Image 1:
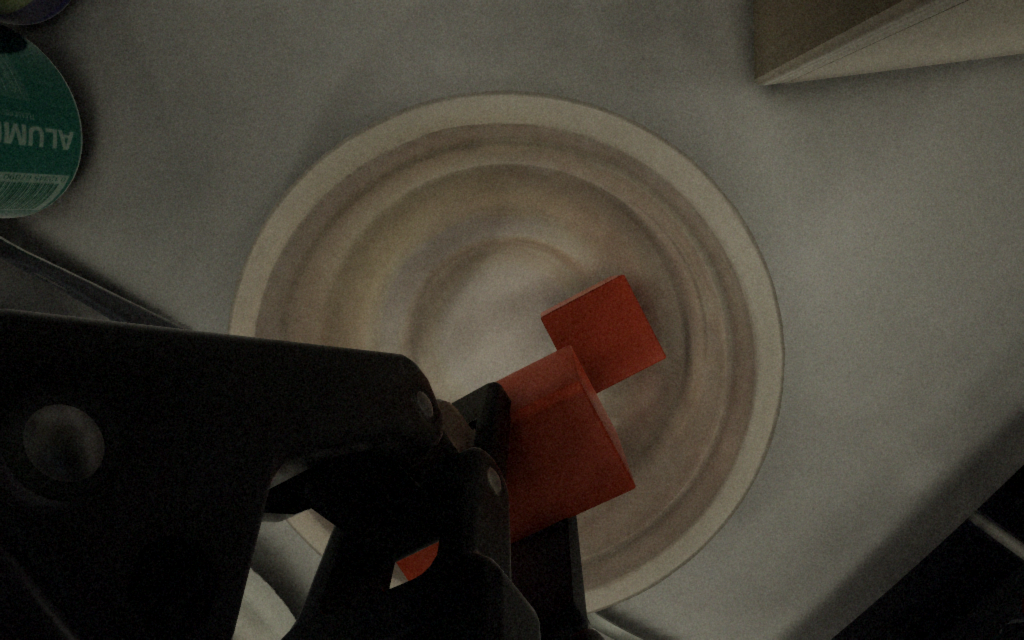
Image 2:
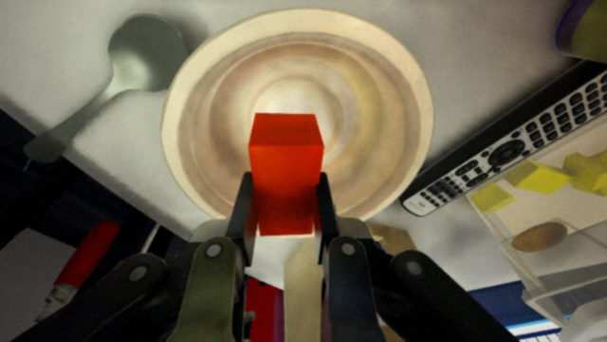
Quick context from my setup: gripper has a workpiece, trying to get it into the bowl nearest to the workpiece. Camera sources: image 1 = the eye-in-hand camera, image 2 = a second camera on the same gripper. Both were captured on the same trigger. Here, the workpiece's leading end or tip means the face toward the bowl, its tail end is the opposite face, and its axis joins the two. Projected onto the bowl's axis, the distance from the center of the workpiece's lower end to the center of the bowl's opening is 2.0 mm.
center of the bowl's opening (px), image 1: [501, 386]
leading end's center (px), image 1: [498, 435]
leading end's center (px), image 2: [285, 161]
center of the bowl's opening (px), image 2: [304, 168]
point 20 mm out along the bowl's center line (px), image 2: [308, 192]
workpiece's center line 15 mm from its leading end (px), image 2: [286, 179]
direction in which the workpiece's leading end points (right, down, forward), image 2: [-0.09, -0.64, 0.77]
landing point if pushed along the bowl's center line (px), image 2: [285, 159]
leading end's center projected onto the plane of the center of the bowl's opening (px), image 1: [499, 432]
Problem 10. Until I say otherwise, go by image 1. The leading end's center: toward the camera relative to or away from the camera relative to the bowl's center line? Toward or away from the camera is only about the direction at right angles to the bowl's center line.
away
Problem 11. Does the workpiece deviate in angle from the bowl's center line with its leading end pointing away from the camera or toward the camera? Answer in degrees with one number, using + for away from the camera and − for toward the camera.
-1
